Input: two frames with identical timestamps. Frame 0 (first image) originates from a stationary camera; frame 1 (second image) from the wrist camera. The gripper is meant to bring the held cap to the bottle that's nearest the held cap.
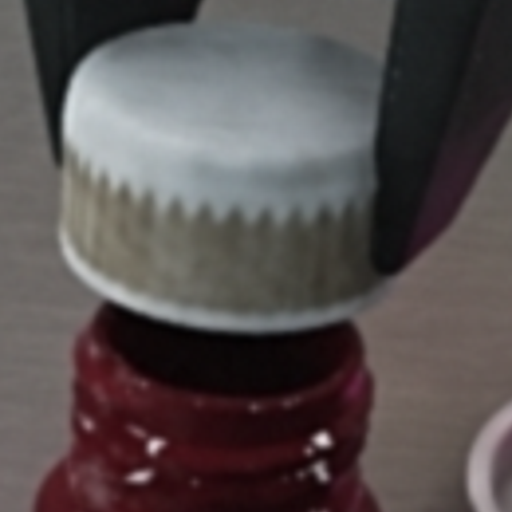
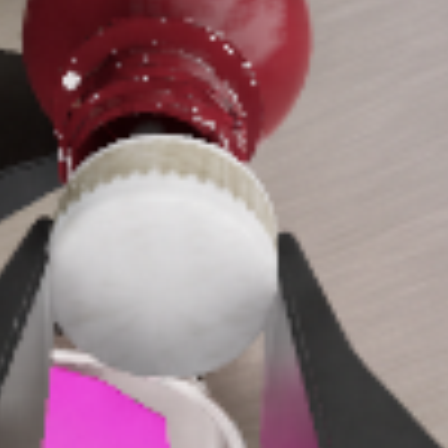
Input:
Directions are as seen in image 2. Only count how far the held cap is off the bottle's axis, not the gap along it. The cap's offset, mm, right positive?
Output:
3.0 mm

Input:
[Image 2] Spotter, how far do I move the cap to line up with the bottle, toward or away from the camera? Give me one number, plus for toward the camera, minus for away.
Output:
+4.4 mm

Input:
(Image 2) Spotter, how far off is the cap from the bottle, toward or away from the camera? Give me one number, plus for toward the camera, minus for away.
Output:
-4.4 mm
